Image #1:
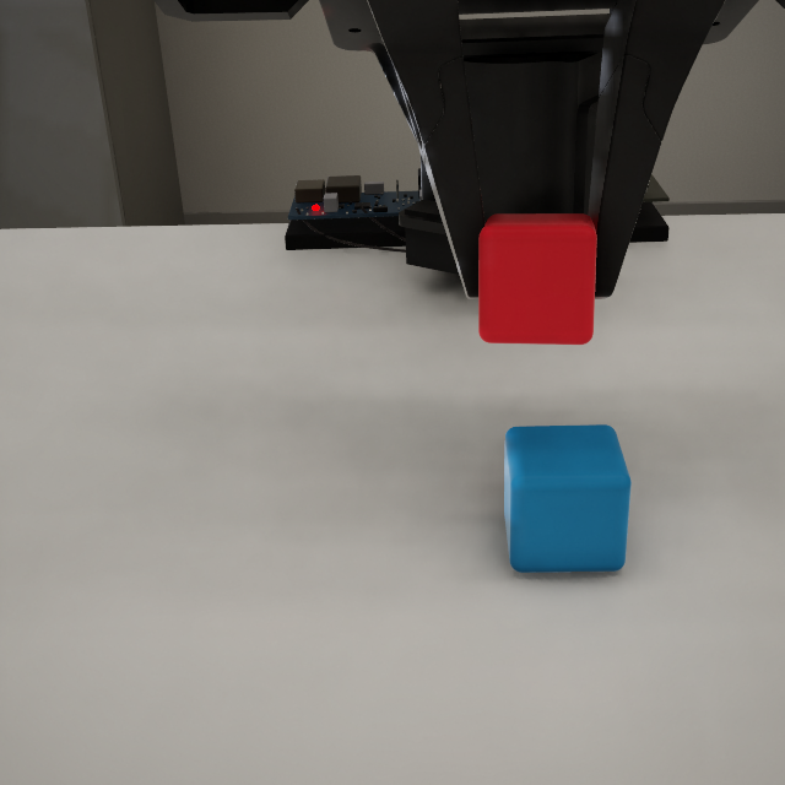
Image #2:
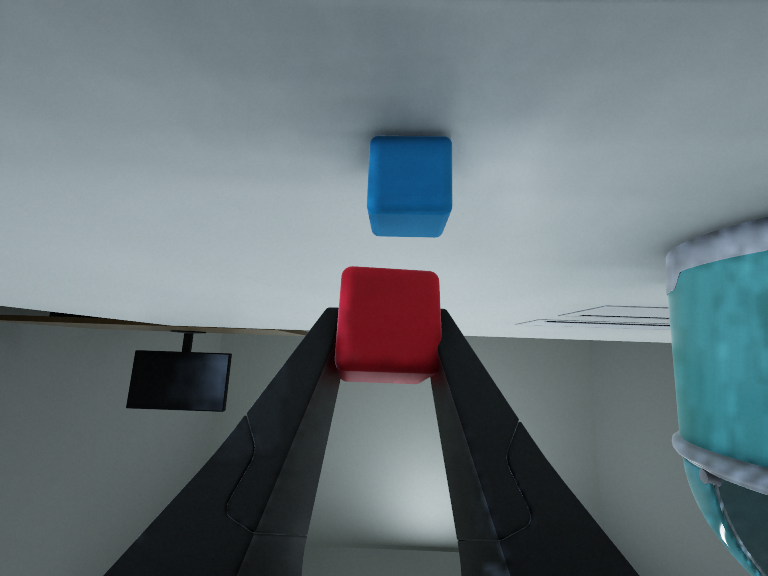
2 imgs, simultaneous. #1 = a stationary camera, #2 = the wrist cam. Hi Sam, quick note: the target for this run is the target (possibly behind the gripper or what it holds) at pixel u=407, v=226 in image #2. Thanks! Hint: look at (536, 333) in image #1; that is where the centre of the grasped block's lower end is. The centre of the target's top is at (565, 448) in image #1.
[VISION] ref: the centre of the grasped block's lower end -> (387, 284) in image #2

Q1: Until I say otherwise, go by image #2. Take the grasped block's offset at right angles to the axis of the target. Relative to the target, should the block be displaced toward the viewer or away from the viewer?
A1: Away from the viewer

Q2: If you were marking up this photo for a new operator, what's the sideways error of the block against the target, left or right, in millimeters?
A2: Left, 6 mm

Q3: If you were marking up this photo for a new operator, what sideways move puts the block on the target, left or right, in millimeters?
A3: Right, 6 mm

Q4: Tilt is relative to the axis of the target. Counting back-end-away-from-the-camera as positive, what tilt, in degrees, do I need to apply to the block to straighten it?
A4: 12 degrees

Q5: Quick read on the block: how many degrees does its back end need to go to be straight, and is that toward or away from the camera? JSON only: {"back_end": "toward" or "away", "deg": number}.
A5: {"back_end": "away", "deg": 12}

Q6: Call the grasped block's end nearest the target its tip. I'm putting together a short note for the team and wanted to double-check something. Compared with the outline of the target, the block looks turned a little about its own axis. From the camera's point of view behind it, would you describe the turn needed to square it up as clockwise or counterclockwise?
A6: Counterclockwise

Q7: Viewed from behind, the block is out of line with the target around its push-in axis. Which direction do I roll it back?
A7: Counterclockwise

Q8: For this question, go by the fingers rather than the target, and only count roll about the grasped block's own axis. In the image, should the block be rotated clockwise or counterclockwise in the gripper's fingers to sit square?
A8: counterclockwise

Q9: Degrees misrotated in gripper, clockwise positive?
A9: +6°
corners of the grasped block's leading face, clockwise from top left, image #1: (487, 320), (589, 322), (591, 347), (479, 345)
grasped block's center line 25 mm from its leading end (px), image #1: (538, 224)
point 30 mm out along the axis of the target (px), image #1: (570, 328)
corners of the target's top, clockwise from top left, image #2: (367, 211), (451, 212), (440, 239), (373, 237)
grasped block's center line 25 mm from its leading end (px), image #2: (384, 374)
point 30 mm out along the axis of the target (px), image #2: (405, 315)
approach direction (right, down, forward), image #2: [0.03, -0.98, 0.18]
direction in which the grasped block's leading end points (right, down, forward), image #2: [0.03, -0.93, 0.38]
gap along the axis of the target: 23 mm
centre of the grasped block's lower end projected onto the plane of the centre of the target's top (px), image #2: (389, 209)
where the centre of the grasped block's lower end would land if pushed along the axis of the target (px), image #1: (534, 420)
